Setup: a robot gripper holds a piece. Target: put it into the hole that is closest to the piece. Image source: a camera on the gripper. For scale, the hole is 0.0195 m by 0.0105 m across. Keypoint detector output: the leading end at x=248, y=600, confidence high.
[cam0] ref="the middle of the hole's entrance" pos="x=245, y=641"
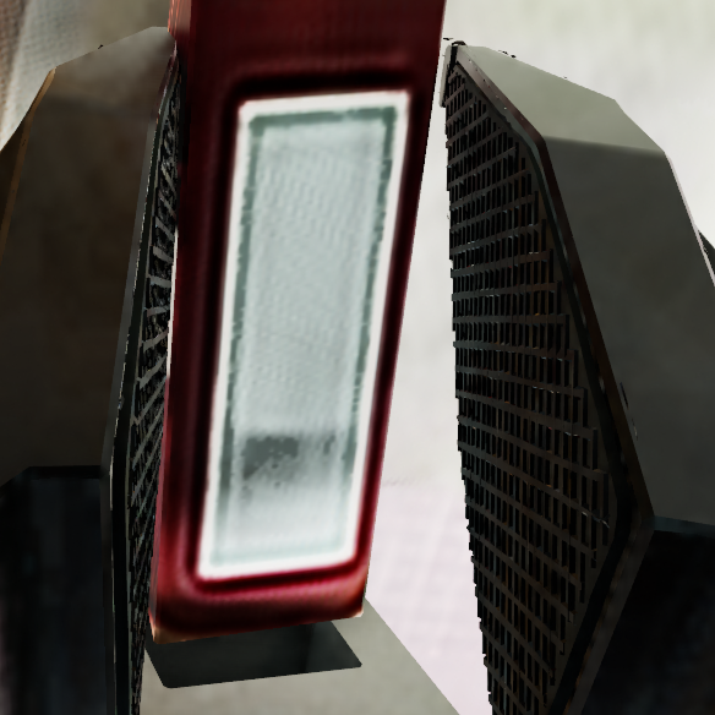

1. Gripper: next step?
Swing the piece's rear end 3.8 degrees right and 10.8 degrees away from the camera, pivoting on its leading end. Twist it 9.5 degrees counterclockwise, as seen from its rear end. Then slide it straight in.
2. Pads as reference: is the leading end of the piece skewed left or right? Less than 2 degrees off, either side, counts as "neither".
neither
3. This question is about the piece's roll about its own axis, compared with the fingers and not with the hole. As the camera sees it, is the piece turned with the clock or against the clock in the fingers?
against
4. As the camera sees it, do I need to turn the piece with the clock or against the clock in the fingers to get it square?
with
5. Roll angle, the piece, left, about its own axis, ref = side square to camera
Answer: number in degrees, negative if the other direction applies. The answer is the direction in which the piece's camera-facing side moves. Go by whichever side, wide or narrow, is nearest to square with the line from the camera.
-15.9
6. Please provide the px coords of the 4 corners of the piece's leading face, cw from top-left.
x=138, y=570, x=333, y=554, x=364, y=631, x=154, y=650
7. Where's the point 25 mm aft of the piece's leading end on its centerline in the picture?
x=266, y=366
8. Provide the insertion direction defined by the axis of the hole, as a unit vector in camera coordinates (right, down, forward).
[-0.13, 0.97, 0.21]
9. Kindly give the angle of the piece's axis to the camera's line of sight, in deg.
47.3
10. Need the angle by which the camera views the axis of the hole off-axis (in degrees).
56.5
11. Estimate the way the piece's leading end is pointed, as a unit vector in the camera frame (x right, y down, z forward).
[-0.03, 0.93, 0.38]
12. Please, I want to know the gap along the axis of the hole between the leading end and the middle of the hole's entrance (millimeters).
4.3
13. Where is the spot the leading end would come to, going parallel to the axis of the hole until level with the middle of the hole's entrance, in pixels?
x=241, y=642
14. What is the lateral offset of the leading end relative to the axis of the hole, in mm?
0.5
